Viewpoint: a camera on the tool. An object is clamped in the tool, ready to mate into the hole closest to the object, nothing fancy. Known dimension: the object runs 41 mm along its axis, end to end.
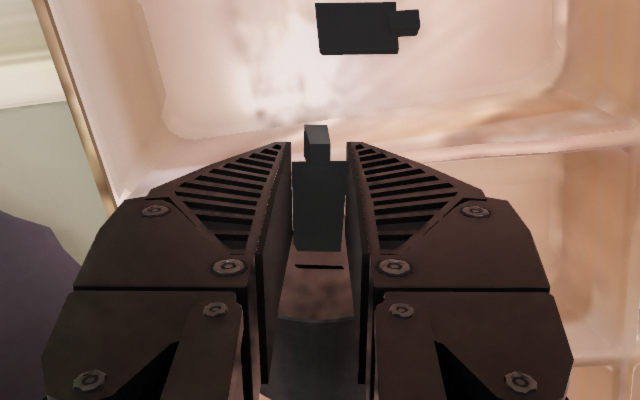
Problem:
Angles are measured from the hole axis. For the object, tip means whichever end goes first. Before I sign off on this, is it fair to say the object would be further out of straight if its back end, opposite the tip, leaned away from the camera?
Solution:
No

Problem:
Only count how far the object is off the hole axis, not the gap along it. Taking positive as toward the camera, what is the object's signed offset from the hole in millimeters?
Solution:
+2 mm

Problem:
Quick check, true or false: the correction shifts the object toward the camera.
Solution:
False
